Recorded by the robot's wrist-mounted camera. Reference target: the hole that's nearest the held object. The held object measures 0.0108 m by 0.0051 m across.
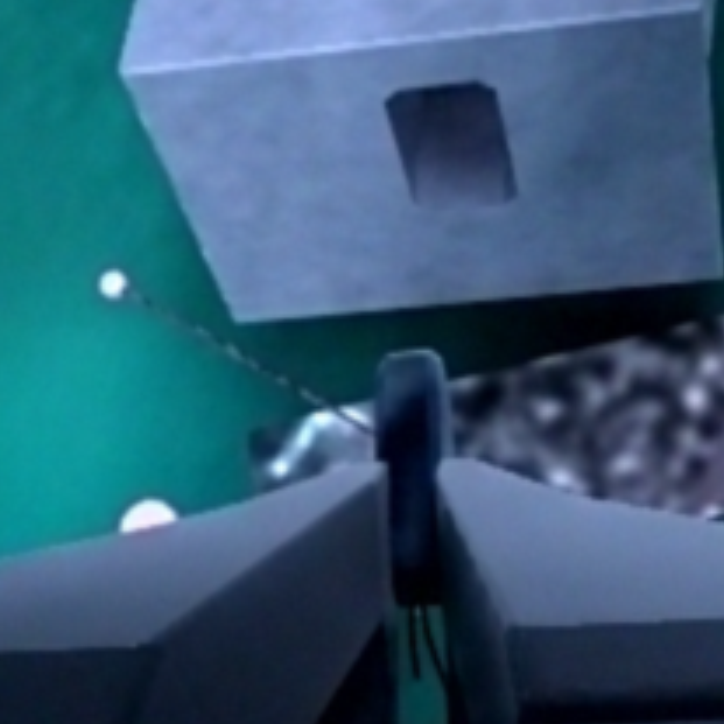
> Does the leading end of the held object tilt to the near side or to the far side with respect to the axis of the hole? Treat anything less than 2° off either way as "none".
none
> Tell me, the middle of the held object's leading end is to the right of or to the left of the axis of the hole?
left
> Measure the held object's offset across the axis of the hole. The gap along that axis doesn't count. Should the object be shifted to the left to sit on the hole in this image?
No
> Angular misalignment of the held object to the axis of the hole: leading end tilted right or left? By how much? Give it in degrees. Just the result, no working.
3.9° left
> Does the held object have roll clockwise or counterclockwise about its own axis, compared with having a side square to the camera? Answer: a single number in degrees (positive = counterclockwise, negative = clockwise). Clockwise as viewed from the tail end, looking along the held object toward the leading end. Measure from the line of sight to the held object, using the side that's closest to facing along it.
7.8
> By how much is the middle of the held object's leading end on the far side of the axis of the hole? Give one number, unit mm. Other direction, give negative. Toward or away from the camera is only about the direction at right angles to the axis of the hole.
-1.0
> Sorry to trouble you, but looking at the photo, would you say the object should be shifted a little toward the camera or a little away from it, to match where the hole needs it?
away
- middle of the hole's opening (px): [453, 149]
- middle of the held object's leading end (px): [414, 368]
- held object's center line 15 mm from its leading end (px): [417, 520]
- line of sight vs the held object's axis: 52.6°
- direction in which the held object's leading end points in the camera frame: [-0.05, -0.81, 0.59]
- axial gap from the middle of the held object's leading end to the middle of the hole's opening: 27.2 mm
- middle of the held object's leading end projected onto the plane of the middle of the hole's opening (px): [430, 140]
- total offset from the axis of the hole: 2.4 mm
